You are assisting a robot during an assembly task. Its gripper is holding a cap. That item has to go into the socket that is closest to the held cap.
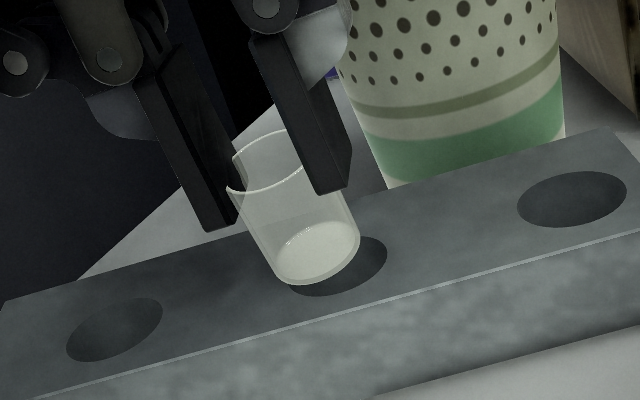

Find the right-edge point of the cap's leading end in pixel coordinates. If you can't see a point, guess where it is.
[360, 233]
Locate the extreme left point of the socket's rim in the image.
[287, 282]
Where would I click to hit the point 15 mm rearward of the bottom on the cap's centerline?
[292, 206]
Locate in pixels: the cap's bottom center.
[317, 253]
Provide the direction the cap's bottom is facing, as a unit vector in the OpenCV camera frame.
[0.38, 0.75, 0.53]
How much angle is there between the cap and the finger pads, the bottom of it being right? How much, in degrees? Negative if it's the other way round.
0.1
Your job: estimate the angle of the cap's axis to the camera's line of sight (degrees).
54.8 deg
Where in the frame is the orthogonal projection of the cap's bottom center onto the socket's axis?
[334, 258]
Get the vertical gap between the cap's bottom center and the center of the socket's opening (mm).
2.0 mm
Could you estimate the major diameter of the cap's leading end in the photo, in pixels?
95 px
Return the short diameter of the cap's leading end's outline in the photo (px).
54 px
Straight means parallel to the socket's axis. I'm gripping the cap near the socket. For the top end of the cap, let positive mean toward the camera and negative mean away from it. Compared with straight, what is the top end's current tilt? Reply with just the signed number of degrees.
6.6
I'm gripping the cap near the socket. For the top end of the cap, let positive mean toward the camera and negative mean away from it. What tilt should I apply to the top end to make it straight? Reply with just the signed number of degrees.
-6.6
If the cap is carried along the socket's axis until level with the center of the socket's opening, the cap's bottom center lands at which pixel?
[320, 260]
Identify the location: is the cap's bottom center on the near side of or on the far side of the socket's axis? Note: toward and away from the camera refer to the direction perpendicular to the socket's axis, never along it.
far side
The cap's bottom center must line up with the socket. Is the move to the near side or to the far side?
near side
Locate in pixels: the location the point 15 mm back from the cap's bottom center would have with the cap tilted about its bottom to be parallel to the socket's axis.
[298, 200]
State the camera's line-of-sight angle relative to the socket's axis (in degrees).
60.0 deg
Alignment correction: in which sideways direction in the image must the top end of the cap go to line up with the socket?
Right
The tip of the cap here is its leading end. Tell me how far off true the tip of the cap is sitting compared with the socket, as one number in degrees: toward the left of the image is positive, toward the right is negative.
-6.7°
